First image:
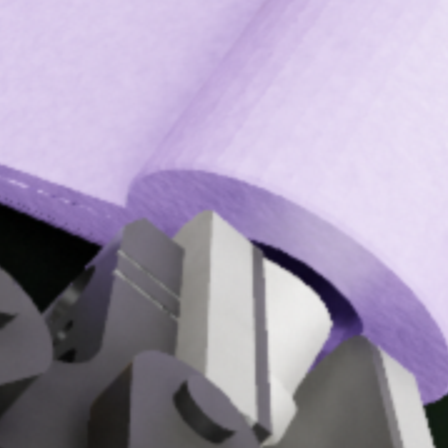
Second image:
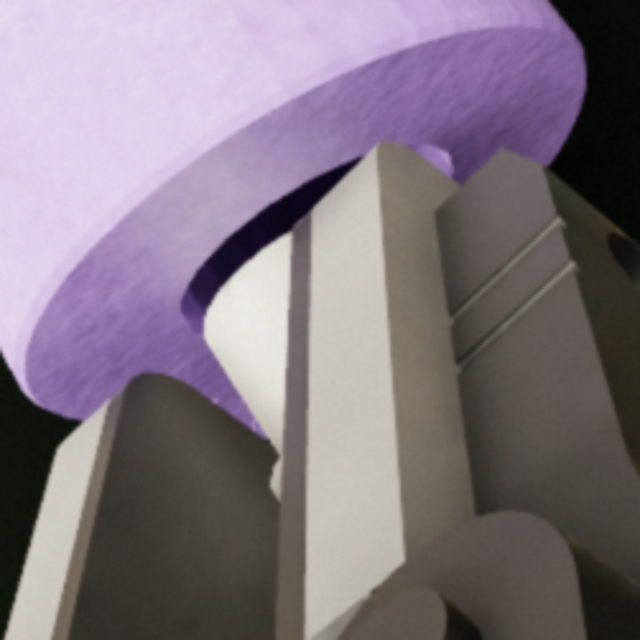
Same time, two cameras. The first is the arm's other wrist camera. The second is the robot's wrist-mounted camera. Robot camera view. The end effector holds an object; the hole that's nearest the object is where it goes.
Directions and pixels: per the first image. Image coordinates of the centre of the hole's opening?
(284, 296)
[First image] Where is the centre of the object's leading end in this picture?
(273, 291)
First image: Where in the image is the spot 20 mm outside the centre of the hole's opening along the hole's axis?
(189, 445)
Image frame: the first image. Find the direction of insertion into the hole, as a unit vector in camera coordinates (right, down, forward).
[0.50, -0.77, 0.40]
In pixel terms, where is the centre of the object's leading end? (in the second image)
(302, 268)
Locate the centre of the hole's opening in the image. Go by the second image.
(319, 244)
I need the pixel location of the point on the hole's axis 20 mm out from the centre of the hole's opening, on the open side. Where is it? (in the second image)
(492, 506)
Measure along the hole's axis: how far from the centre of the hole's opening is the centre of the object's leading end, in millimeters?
1 mm
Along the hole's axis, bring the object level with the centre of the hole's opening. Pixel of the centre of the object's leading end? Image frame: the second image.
(296, 259)
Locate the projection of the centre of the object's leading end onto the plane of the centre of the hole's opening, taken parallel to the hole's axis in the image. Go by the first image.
(276, 286)
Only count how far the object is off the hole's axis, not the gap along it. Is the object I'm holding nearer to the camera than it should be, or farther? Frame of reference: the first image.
It's nearer than it should be.
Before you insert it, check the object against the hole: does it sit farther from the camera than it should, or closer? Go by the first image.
Closer
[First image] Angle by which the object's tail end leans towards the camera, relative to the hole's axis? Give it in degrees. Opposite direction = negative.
-2
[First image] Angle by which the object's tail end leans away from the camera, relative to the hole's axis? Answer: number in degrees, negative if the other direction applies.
2
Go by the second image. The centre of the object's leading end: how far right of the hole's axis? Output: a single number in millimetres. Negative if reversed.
-2
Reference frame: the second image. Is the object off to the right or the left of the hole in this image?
The left
